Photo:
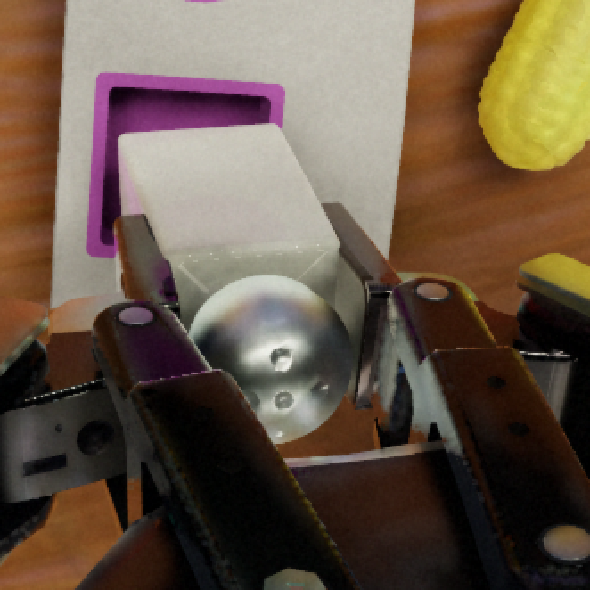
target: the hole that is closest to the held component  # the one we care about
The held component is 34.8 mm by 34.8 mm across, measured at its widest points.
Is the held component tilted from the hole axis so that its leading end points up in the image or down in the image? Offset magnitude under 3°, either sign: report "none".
Up

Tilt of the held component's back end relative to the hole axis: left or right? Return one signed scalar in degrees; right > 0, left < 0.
5

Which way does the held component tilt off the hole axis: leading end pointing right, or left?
Left

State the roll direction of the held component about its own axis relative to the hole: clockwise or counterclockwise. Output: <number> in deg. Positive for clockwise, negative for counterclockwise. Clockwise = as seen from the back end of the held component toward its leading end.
-7

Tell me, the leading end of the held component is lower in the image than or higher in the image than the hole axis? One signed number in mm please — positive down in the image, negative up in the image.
6

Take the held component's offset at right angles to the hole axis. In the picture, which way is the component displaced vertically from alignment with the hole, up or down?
Down
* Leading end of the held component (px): [200, 204]
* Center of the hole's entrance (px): [185, 171]
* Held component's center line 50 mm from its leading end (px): [246, 309]
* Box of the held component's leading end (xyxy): [116, 121, 278, 282]
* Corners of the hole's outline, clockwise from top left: [109, 85], [271, 97], [257, 254], [99, 244]

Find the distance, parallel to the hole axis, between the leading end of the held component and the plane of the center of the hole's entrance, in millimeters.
Unclear from nearly end-on: probably 0 to 20 mm. A look from the side would settle it.
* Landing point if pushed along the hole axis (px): [197, 196]
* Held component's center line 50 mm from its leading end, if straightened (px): [224, 268]
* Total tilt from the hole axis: 10°
